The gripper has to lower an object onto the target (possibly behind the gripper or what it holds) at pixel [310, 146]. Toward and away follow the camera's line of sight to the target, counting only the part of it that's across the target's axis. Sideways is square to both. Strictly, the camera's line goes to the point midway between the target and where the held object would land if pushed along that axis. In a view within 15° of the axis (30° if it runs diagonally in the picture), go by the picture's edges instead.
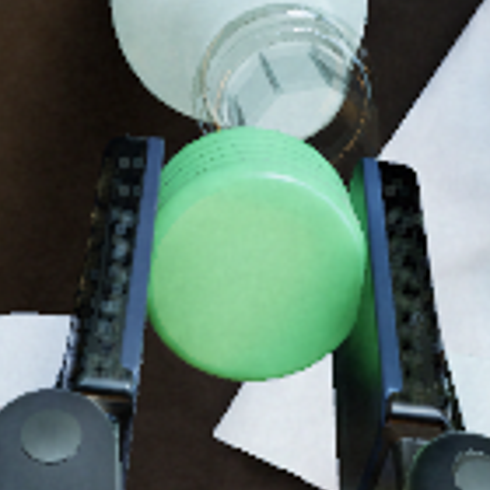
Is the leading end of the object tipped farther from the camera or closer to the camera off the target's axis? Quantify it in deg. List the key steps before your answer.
If it were straight, the object would be seen about 29° from end-on
It's seen about 20° from end-on
Its rear end leans 29 - 20 = 9° closer to the camera, so its leading end points farther from the camera
Answer: 9 degrees farther

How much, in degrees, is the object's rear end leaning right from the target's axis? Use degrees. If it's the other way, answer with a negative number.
-2

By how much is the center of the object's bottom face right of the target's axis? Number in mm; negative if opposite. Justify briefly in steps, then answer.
Leading end at [246, 224], target at [310, 146]
Gap along the axis ≈ 14.7 mm
Pushed straight on, it lands at [231, 173]
Its miss has a component of 83.5 px left
Scale that way ≈ 7.41 px/mm
Offset = 83.5 / 7.41 = 11.3 mm
Answer: -11.3

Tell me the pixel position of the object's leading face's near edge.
[209, 130]

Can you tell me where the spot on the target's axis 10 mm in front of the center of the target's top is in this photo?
[325, 178]

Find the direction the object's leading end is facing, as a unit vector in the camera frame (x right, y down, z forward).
[-0.02, -0.21, 0.98]

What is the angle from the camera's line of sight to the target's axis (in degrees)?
26

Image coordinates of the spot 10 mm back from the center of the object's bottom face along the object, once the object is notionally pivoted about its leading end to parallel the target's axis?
[259, 265]

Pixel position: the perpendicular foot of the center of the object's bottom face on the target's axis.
[333, 194]
